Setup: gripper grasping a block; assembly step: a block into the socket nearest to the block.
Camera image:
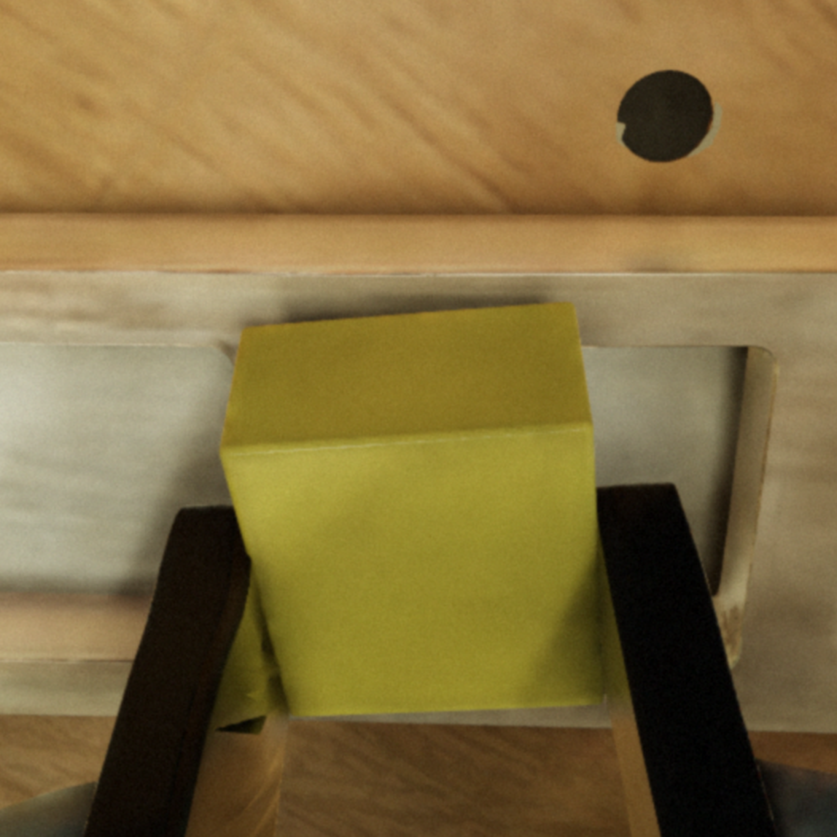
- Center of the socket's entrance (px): (554, 518)
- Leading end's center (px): (425, 454)
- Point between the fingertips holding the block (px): (433, 551)
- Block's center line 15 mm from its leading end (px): (424, 578)
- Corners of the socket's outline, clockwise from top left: (350, 345), (778, 345), (737, 675), (361, 668)
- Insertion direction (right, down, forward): [0.06, -0.42, 0.91]
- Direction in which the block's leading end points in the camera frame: [0.05, -0.58, 0.81]
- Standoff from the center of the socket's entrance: 7 mm
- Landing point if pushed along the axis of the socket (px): (426, 417)
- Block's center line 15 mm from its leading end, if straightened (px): (423, 551)

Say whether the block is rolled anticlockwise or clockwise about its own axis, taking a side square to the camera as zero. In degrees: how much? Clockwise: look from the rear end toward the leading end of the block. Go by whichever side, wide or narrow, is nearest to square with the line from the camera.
Anticlockwise, 6 deg

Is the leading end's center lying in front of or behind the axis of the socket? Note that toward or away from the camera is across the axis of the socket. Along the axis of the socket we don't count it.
In front

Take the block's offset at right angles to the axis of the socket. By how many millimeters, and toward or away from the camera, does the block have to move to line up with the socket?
12 mm away from the camera.

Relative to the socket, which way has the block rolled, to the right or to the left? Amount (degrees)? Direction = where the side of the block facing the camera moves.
Left, 6 deg

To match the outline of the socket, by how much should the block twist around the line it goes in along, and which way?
Clockwise, 6°.

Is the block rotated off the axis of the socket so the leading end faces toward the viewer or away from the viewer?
Toward

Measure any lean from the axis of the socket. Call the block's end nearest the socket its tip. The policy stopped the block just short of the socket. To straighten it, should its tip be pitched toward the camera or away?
Its tip should be pitched away from the camera.
